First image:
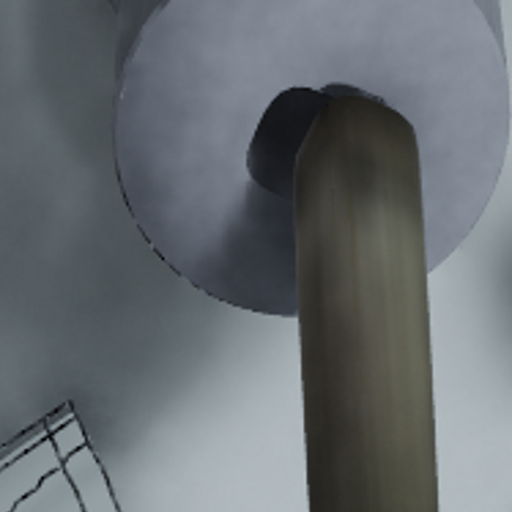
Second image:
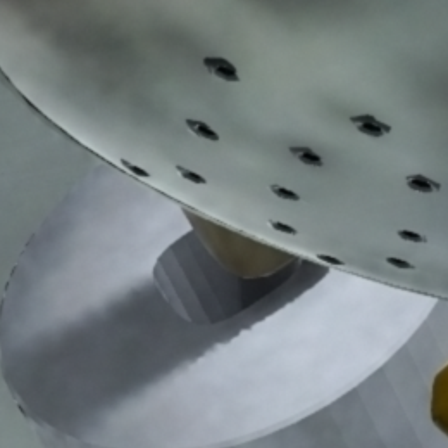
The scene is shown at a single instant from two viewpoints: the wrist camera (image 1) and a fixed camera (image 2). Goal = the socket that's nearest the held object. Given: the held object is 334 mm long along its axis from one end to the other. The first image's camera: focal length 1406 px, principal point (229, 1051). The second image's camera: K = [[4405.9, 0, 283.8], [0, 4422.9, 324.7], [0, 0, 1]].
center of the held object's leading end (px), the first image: (355, 141)
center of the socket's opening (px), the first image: (309, 150)
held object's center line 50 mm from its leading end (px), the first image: (364, 367)
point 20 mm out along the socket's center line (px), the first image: (312, 232)
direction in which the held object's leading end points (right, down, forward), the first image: [0.00, -0.94, 0.35]
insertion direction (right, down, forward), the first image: [0.00, -0.93, 0.37]
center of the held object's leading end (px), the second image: (276, 233)
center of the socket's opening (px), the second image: (227, 262)
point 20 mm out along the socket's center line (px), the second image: (173, 158)
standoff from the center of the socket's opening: 3.8 mm
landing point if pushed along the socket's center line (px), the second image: (286, 252)
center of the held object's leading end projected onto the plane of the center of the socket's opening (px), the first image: (354, 125)
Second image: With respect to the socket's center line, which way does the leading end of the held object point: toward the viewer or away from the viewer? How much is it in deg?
away, 1°
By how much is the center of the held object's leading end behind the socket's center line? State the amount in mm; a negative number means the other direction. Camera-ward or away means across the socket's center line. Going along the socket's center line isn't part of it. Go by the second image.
-3.8
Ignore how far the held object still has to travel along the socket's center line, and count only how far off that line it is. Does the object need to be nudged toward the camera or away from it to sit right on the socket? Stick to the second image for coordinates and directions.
Away from it
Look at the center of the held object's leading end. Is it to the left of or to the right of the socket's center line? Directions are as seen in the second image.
right
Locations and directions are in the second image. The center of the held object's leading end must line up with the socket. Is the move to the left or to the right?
left
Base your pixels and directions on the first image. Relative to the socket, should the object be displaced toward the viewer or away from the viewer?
Away from the viewer
